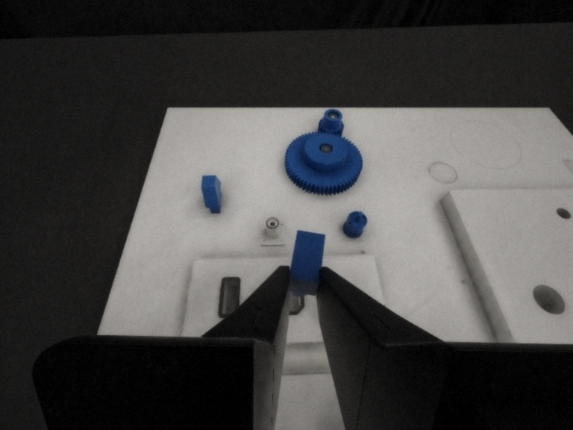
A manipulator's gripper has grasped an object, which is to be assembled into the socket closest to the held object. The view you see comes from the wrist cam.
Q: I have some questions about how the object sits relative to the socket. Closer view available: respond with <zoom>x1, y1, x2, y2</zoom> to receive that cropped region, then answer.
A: <zoom>240, 230, 350, 340</zoom>
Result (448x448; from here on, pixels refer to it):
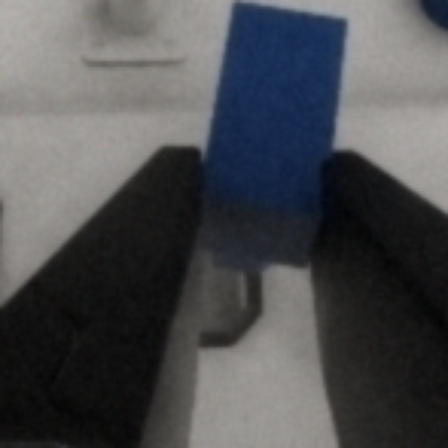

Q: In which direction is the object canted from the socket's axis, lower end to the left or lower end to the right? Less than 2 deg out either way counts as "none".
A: none

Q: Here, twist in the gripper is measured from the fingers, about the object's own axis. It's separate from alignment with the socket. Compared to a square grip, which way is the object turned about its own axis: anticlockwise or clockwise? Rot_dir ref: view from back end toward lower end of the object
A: Clockwise

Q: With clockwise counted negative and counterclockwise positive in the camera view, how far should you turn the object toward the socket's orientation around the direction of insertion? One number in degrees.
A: +14°

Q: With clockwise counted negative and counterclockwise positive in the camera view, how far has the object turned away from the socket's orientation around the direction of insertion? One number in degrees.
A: -14°
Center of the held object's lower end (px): (258, 198)
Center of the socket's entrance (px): (211, 264)
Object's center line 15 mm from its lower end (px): (267, 150)
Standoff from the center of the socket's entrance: 33.8 mm
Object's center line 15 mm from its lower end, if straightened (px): (269, 153)
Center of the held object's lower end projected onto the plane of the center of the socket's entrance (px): (240, 273)
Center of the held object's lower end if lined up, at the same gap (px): (222, 188)
